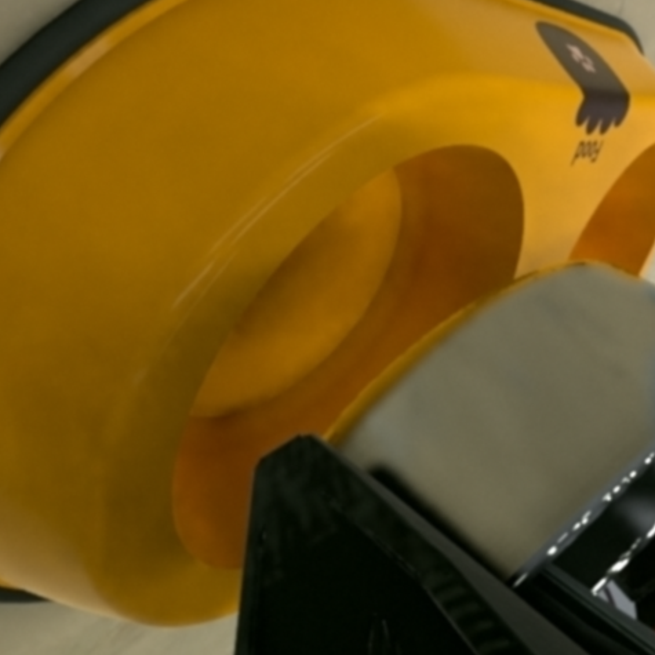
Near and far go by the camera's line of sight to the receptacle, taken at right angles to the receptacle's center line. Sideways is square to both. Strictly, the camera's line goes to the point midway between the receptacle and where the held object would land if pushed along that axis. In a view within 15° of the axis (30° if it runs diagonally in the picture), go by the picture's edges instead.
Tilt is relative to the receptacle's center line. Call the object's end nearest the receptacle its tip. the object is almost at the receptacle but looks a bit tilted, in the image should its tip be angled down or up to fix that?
its tip should be angled down.
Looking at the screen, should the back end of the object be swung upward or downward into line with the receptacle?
upward
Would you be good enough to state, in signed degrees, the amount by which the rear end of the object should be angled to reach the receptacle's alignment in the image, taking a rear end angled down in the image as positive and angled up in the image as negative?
-14°
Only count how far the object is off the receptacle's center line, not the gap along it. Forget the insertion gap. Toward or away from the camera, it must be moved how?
Away from the camera
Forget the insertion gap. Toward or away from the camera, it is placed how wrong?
Too much toward the camera
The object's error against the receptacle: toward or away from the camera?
Toward
